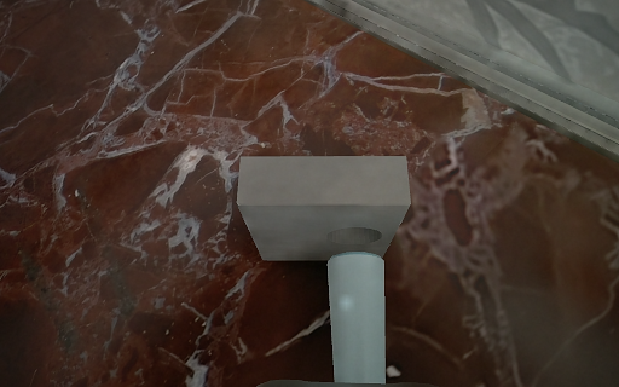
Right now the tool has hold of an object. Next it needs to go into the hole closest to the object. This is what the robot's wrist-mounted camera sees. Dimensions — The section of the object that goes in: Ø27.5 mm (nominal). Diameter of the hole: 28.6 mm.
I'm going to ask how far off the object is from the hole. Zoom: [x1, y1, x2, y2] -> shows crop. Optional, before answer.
[210, 137, 460, 387]
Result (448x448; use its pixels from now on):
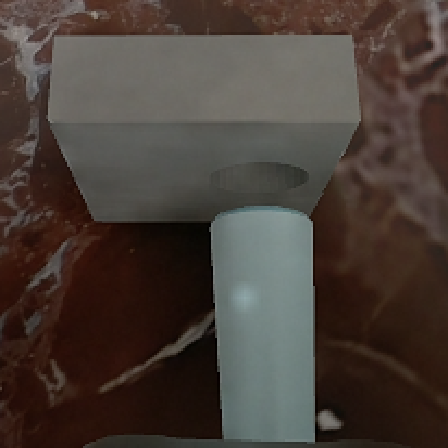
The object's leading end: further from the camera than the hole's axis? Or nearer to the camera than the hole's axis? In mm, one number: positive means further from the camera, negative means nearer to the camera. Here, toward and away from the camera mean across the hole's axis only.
-6
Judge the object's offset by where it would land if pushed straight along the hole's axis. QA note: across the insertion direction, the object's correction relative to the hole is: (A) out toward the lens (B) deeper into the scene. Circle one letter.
B
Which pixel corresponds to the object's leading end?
(260, 215)
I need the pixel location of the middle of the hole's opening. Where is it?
(258, 178)
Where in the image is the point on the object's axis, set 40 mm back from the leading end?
(266, 369)
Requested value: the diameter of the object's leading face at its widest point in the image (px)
94 px
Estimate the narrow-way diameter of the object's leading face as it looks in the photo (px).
28 px
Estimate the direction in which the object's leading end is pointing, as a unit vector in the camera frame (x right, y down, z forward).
[0.01, -0.90, 0.44]
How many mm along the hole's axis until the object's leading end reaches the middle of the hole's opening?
13 mm
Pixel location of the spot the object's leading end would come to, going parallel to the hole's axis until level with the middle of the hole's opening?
(259, 172)
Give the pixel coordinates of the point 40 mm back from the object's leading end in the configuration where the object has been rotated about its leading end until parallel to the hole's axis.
(266, 369)
